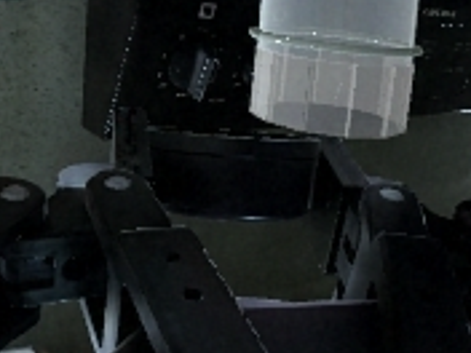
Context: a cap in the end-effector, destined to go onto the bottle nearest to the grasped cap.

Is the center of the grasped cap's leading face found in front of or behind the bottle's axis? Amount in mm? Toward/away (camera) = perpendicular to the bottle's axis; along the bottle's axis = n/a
Unclear from this view: somewhere between 9 mm in front and 3 mm behind. I'd look again from closer, or from another side.
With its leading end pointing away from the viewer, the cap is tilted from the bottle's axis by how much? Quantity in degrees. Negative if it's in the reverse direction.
10.8
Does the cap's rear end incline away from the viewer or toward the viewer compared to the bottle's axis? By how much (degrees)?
10.8 deg toward
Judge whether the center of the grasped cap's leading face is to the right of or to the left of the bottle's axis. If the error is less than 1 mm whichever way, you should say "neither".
Left
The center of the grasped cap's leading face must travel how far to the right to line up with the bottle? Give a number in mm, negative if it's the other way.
22
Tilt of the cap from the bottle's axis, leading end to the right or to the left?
Left
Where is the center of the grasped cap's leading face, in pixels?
(231, 132)
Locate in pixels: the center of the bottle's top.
(327, 117)
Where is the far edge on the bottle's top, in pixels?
(324, 103)
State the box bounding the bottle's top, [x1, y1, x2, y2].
[250, 100, 404, 138]
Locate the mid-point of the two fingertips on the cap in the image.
(217, 150)
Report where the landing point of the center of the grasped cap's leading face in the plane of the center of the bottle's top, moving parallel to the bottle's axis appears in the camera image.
(233, 105)
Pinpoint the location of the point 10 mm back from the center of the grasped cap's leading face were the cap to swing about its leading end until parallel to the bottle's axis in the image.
(226, 174)
